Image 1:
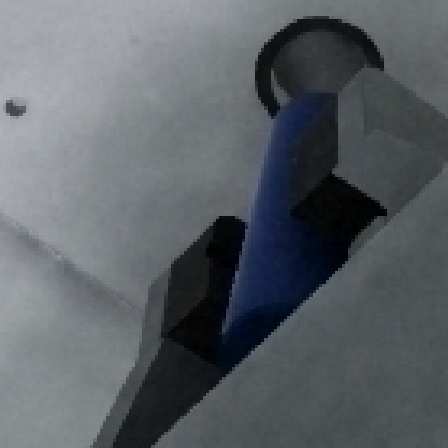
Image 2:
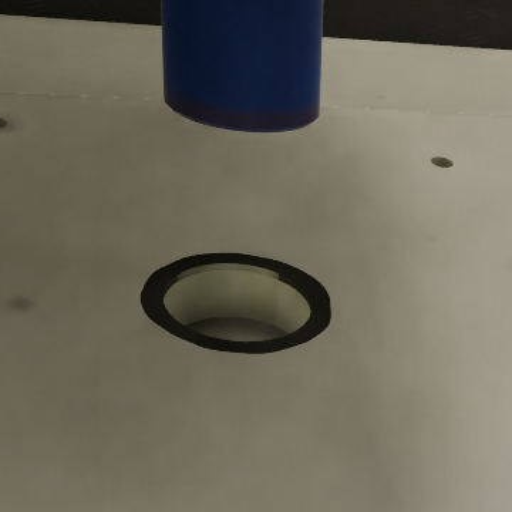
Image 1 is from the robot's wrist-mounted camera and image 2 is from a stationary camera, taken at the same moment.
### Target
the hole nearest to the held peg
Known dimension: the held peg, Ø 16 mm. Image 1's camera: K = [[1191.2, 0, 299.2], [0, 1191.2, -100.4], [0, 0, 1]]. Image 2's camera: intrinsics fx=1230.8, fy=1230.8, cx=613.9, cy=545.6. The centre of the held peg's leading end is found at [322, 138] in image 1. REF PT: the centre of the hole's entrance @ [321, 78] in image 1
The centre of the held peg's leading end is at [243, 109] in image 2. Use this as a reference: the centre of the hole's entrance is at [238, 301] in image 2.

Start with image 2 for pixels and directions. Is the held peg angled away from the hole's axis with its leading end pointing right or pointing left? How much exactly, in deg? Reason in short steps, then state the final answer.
Leading end at [243, 109]
10 mm back along its center line: [243, 11]
If it were straight, that would be at [245, 16]
The difference has a component of 2.9 px left
At about 10.25 px/mm, that's 2.9 / 10.25 = 0.3 mm
Its back end leans asin(0.3 / 10) = 2° that way, so its leading end points right
So: Right, 2 deg
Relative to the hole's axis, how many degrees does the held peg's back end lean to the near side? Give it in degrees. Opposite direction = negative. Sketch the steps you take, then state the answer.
If it were straight, the held peg would be seen about 66° from end-on
It's seen about 73° from end-on
Its back end leans 73 - 66 = 7° to the far side, so its leading end points to the near side
So: -7
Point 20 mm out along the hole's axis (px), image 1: [321, 126]
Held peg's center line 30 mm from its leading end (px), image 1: [304, 261]
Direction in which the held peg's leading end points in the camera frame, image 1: [0.10, -0.33, 0.94]
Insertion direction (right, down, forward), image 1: [0.01, -0.23, 0.97]
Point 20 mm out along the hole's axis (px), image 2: [243, 145]
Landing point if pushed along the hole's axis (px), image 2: [237, 301]
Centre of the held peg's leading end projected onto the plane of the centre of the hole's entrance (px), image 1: [321, 78]
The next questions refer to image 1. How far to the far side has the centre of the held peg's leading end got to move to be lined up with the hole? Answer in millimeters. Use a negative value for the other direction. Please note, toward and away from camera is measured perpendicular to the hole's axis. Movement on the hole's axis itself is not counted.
-0.1
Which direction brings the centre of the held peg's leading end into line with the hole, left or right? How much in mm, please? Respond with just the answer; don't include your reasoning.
Left, 0.1 mm
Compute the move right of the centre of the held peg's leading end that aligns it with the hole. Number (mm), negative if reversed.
-0.1
